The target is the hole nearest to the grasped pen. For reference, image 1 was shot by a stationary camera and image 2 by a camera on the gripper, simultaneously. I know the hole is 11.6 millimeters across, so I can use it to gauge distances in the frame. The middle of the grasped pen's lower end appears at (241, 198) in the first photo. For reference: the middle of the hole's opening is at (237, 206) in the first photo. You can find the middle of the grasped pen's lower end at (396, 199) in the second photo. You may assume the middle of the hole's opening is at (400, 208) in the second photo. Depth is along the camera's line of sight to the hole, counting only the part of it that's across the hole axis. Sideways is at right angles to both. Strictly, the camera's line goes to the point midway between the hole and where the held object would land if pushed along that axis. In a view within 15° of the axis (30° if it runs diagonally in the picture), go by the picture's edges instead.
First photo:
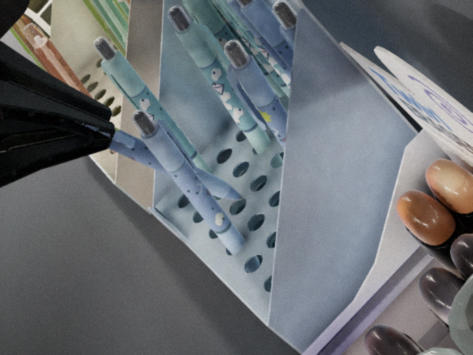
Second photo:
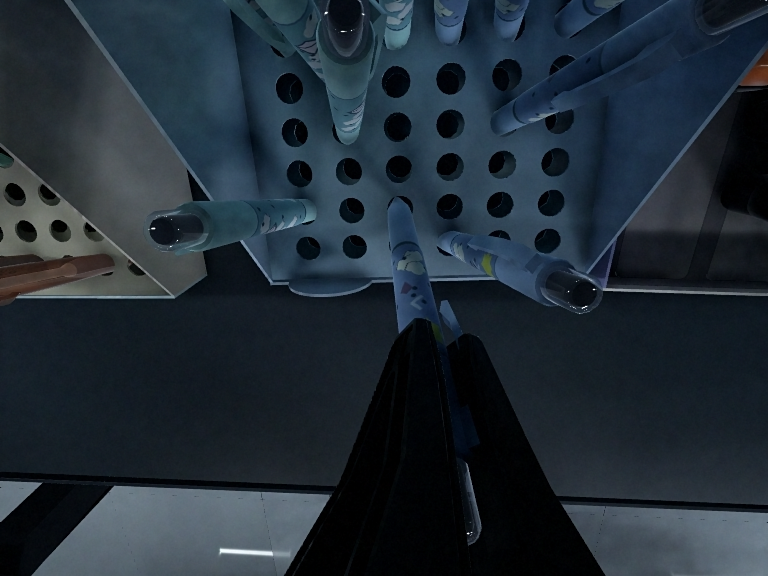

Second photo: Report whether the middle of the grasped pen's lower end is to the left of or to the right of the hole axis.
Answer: left
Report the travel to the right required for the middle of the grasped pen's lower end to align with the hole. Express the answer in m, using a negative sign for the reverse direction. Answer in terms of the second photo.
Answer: +0.0017
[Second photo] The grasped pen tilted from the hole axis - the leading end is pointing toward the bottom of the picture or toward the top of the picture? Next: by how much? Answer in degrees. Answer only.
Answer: up, 13°
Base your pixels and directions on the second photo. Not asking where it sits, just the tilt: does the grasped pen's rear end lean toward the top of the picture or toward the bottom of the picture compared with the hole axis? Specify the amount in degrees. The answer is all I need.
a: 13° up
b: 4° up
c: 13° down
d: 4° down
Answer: c
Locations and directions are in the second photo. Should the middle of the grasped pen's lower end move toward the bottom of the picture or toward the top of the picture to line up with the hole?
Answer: down
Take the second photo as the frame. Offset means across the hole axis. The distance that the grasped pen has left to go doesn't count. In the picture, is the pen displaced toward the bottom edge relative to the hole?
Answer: No
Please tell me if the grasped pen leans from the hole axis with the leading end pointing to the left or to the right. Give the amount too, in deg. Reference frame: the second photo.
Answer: left, 7°
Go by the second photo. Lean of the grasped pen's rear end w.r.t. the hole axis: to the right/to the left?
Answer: right
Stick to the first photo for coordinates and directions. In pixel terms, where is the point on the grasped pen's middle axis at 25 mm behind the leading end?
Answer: (208, 183)
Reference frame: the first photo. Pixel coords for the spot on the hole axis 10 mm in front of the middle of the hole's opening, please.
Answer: (226, 196)
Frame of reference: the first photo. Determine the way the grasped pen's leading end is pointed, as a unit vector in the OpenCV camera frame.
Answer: [0.70, 0.34, 0.63]
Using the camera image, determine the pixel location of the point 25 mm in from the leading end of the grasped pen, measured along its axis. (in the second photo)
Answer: (401, 223)
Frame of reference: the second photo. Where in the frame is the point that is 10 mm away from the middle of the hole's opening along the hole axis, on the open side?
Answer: (399, 213)
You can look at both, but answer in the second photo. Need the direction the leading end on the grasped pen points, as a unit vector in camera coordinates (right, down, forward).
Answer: [-0.04, -0.56, 0.83]
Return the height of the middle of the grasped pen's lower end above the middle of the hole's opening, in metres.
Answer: 0.0008 m
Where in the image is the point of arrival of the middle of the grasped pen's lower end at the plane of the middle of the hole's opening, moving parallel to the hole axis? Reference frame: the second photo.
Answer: (396, 198)
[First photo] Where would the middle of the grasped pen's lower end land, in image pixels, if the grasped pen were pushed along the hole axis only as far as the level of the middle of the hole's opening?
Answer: (242, 199)
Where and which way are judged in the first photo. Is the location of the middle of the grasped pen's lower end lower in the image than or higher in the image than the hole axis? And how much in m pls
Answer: higher, 0.0046 m
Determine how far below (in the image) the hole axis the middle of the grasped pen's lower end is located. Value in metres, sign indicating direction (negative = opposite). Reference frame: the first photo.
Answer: -0.0046
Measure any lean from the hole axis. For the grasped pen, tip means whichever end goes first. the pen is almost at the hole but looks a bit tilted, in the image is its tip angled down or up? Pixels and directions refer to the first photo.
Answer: its tip is angled up.
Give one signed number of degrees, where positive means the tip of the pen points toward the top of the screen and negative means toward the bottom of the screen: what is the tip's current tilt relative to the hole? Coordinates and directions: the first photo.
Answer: 13
